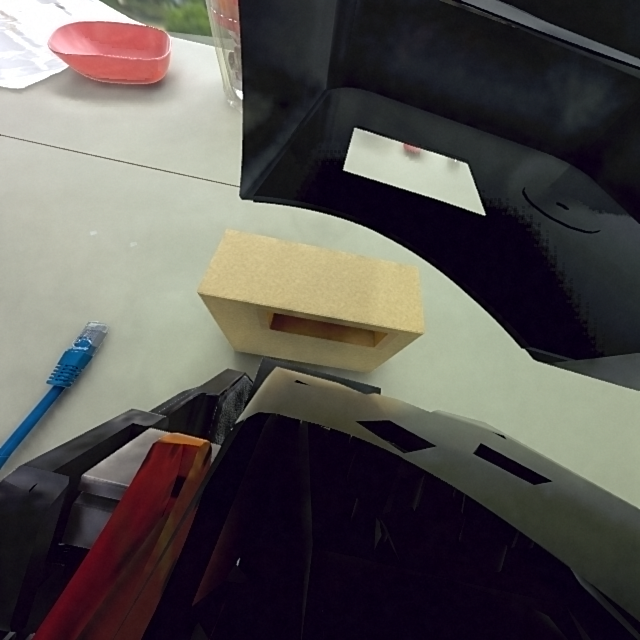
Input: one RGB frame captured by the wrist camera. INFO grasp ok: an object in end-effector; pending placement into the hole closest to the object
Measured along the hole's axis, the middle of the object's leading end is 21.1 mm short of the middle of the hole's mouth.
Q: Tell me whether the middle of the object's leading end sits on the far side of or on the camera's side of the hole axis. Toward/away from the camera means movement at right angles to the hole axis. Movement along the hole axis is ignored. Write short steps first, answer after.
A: Leading end at (319, 378), hole at (325, 331)
Gap along the axis ≈ 21.1 mm
Pushed straight in, it lands at (324, 338)
Its miss has a component of 7.5 px away from the camera
Scale that way ≈ 0.81 px/mm
Offset = 7.5 / 0.81 = 9.3 mm
Answer: far side
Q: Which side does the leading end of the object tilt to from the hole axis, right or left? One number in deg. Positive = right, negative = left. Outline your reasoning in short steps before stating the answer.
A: Leading end at (319, 378)
10 mm back along its center line: (314, 399)
If it were straight, that would be at (316, 399)
The difference has a component of 1.6 px left
At about 2.16 px/mm, that's 1.6 / 2.16 = 0.7 mm
Its tail end leans asin(0.7 / 10) = 4° that way, so its leading end points right
Answer: 4
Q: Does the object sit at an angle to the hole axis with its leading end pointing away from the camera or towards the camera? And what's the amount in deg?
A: away, 4°
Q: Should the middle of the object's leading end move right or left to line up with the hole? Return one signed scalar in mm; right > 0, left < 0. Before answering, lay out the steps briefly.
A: Leading end at (319, 378), hole at (325, 331)
Gap along the axis ≈ 21.1 mm
Pushed straight in, it lands at (324, 338)
Its miss has a component of 0.1 px left
Scale that way ≈ 1.95 px/mm
Offset = 0.1 / 1.95 = 0.1 mm
Answer: 0.1
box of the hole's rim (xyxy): [266, 311, 388, 347]
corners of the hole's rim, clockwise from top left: (266, 311), (388, 333), (374, 347), (269, 329)
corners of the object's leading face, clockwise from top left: (262, 356), (381, 387), (367, 396), (263, 369)
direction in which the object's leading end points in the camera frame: [0.20, -0.82, 0.54]
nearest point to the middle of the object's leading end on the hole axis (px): (319, 373)
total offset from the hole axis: 9.3 mm
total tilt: 6°
